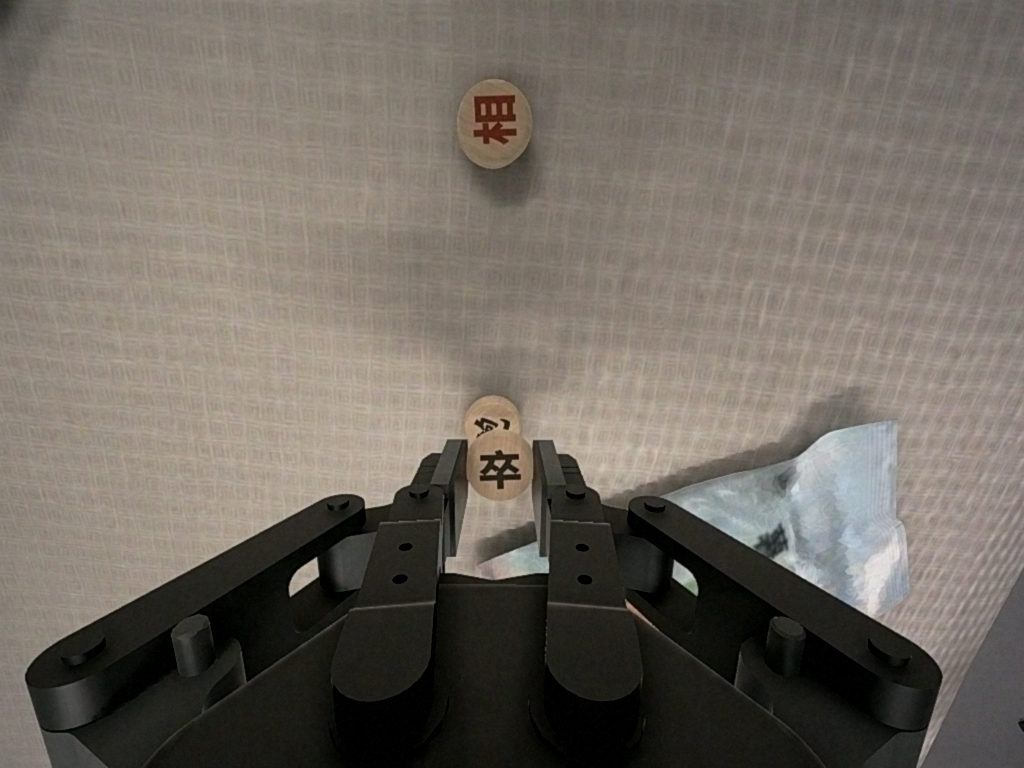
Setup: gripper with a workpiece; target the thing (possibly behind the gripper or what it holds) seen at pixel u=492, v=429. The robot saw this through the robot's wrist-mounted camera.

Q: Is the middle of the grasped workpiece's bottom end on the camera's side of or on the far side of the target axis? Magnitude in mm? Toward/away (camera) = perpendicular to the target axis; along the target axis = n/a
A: camera's side, 2.5 mm
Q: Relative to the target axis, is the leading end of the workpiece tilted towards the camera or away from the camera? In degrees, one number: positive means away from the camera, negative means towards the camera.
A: 11
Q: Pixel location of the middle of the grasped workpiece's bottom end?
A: (500, 459)
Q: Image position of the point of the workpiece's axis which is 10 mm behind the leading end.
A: (500, 469)
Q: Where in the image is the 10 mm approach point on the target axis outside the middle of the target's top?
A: (492, 439)
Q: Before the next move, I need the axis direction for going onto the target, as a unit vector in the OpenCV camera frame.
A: [-0.02, -0.34, 0.94]
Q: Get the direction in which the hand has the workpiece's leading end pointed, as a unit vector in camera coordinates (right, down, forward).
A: [-0.01, -0.15, 0.99]
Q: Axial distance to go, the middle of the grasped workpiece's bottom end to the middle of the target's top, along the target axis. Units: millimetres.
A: 30.5 mm
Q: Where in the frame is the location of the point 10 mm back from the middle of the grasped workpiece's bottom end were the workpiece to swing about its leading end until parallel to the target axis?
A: (500, 474)
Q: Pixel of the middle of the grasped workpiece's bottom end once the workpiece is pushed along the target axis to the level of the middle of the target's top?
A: (500, 423)
